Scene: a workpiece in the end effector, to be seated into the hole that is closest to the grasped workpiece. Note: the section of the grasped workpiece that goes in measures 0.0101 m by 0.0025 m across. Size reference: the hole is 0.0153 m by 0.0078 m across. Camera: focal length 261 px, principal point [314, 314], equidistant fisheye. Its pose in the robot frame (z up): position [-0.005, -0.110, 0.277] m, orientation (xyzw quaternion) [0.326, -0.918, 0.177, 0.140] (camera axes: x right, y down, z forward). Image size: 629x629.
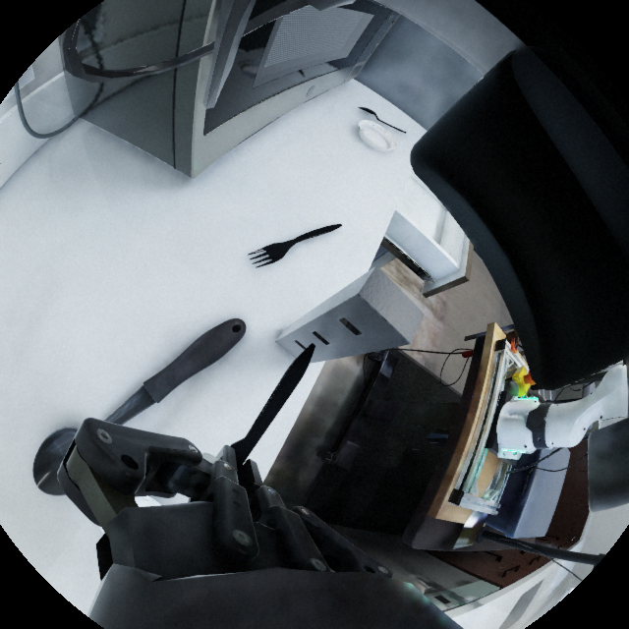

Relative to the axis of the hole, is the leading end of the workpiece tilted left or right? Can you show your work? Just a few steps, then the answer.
Leading end at [313, 344]
50 mm back along its center line: [280, 396]
If it were straight, that would be at [276, 396]
The difference has a component of 3.6 px right
At about 1.4 px/mm, that's 3.6 / 1.4 = 2.6 mm
Its rear end leans asin(2.6 / 50) = 3° that way, so its leading end points left
So: Left
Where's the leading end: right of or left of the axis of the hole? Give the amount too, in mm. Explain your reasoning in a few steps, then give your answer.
Leading end at [313, 344], hole at [320, 338]
Gap along the axis ≈ 5.1 mm
Pushed straight in, it lands at [317, 339]
Its miss has a component of 2.2 px left
Scale that way ≈ 1.28 px/mm
Offset = 2.2 / 1.28 = 1.7 mm
So: 1.7 mm left
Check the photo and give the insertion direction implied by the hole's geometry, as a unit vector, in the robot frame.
[0.00, -1.00, 0.00]
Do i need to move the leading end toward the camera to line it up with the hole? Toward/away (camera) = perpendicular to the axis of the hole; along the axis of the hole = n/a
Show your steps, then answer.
Leading end at [313, 344], hole at [320, 338]
Gap along the axis ≈ 5.1 mm
Pushed straight in, it lands at [317, 339]
Its miss has a component of 3.2 px away from the camera
Scale that way ≈ 0.46 px/mm
Offset = 3.2 / 0.46 = 7.0 mm
So: Yes
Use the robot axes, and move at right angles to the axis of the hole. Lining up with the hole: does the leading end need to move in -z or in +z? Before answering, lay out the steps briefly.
Move right ≈ 1.7 mm, along [-0.97, 0.00, 0.23]
Move away from the camera ≈ -7.1 mm, along [-0.23, 0.00, -0.97]
z: 1.7 × 0.23 + -7.1 × -0.97 = 7.3 mm
So: +z
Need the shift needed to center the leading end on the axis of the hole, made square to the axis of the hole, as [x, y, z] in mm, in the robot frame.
[0.0, 0.0, 7.3]
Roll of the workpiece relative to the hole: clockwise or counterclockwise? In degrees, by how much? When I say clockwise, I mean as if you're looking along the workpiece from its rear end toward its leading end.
Hard to tell from this view: somewhere between 27° clockwise and 10° counterclockwise. I'd look again from closer, or from another side.
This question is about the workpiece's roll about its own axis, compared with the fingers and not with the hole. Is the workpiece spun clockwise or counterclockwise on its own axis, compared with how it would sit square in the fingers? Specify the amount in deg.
Unclear from this view: somewhere between 28° clockwise and 9° counterclockwise. I'd look again from closer, or from another side.
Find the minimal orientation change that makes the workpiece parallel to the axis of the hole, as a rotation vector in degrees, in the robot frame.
[-12, 0, 0]
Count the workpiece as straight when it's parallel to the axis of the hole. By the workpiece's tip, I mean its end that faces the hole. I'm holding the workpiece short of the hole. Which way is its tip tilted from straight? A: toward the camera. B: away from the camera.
B
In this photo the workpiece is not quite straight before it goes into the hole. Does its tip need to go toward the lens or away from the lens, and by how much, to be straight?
Toward the lens, 12°
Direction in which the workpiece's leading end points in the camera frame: [0.46, -0.66, 0.59]
